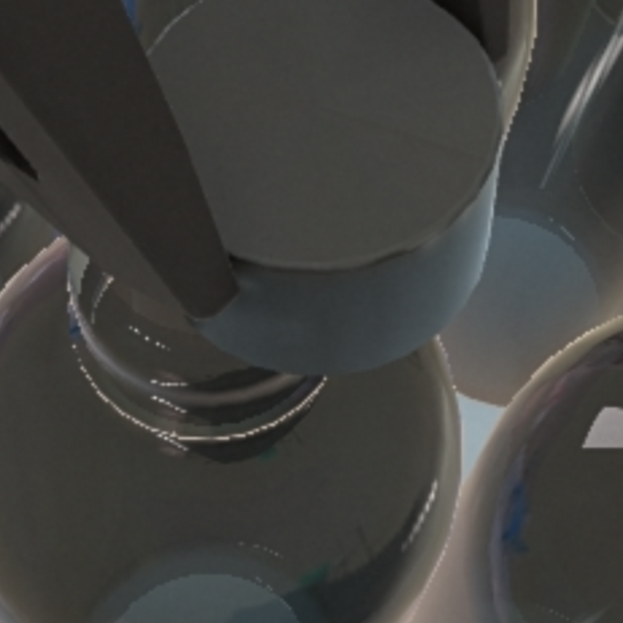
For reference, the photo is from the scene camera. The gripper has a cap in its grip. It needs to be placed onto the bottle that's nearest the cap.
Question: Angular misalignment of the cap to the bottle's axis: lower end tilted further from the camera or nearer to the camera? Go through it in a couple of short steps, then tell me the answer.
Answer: Lower end at (322, 223)
10 mm back along its center line: (318, 156)
If it were straight, that would be at (331, 164)
The difference has a component of 7.1 px further from the camera
At about 11.16 px/mm, that's 7.1 / 11.16 = 0.6 mm
Its top leans asin(0.6 / 10) = 3° that way, so its lower end points nearer to the camera
=> nearer
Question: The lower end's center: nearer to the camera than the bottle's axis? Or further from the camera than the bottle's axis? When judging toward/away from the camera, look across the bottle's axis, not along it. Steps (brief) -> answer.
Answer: Lower end at (322, 223), bottle at (210, 228)
Gap along the axis ≈ 5.1 mm
Pushed straight on, it lands at (317, 250)
Its miss has a component of 14.1 px nearer to the camera
Scale that way ≈ 10.34 px/mm
Offset = 14.1 / 10.34 = 1.4 mm
=> nearer
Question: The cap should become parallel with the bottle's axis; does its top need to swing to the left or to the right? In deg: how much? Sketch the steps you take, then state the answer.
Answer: Lower end at (322, 223)
10 mm back along its center line: (318, 156)
If it were straight, that would be at (331, 164)
The difference has a component of 13.4 px to the left
At about 12.88 px/mm, that's 13.4 / 12.88 = 1.0 mm
Its top leans asin(1.0 / 10) = 6° that way, so its lower end points to the right
=> right, 6°
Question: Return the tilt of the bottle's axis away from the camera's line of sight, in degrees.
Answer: 27°
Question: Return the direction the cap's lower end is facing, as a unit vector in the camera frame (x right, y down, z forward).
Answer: [-0.02, 0.55, 0.84]
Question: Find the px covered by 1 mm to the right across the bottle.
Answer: 11.7
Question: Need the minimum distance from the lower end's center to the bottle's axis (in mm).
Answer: 9.5 mm
